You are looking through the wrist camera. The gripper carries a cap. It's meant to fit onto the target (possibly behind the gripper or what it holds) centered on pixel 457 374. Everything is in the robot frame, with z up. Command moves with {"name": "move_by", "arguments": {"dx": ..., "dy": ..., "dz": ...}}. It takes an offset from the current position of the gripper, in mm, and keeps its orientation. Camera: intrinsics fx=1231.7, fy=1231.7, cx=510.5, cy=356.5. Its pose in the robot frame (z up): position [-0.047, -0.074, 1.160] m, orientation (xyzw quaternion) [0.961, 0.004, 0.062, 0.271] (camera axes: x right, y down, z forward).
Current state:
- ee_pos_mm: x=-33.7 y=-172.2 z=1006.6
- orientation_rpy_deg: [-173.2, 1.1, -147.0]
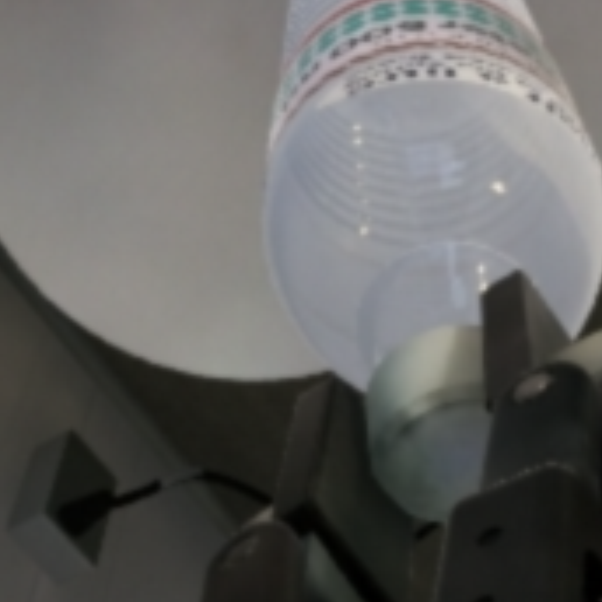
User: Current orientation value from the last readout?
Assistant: [-173.2, 1.1, -147.0]
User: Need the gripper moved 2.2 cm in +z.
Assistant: {"name": "move_by", "arguments": {"dx": 0.0, "dy": 0.0, "dz": 22.0}}
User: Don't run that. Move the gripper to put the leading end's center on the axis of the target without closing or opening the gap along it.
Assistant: {"name": "move_by", "arguments": {"dx": 0.2, "dy": 2.1, "dz": 0.0}}
